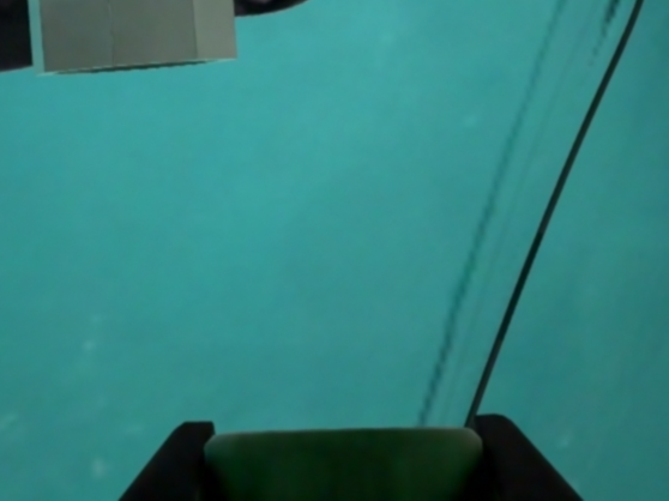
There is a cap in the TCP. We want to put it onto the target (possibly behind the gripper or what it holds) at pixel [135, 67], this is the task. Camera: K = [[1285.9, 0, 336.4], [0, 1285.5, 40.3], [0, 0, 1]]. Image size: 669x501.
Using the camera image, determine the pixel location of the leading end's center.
(342,429)

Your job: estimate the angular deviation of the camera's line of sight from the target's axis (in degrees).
88 deg

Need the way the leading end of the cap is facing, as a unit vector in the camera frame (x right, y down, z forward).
[-0.02, -0.95, 0.30]

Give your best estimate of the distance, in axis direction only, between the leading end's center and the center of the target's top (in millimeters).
31 mm

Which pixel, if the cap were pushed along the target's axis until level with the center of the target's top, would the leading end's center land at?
(310,49)

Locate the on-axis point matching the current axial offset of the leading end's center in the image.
(163,423)

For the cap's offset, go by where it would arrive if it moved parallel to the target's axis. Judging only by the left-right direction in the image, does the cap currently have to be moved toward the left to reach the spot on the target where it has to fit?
Yes

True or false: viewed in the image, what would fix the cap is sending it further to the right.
False

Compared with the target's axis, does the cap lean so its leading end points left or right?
Right

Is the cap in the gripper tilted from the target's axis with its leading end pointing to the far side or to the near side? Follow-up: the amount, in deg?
Far side, 15 deg

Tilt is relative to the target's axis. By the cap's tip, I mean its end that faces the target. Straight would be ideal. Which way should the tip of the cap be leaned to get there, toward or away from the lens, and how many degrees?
Toward the lens, 15°

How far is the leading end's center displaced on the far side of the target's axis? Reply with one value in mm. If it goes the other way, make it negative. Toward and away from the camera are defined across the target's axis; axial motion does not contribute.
-8
